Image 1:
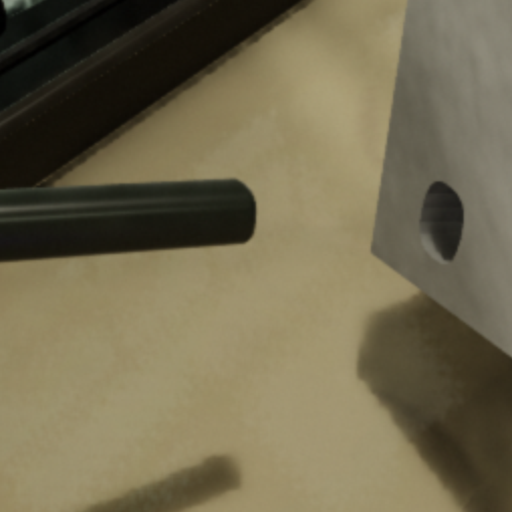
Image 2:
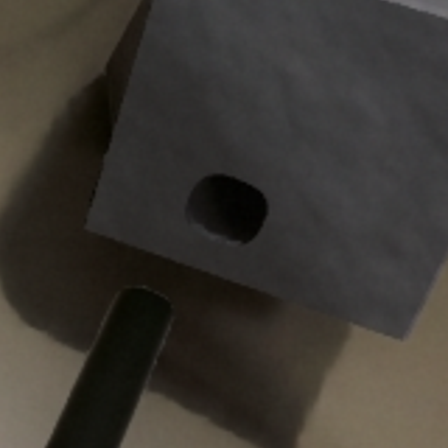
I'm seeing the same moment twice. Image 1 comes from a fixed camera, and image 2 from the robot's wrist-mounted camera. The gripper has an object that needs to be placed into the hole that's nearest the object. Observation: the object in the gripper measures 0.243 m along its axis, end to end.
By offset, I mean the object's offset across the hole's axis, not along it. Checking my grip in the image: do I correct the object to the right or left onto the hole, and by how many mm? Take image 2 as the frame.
Right, 4 mm
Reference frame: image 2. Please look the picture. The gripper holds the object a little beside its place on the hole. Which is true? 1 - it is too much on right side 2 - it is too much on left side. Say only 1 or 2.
2
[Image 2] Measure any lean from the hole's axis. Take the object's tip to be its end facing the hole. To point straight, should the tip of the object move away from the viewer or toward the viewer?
away
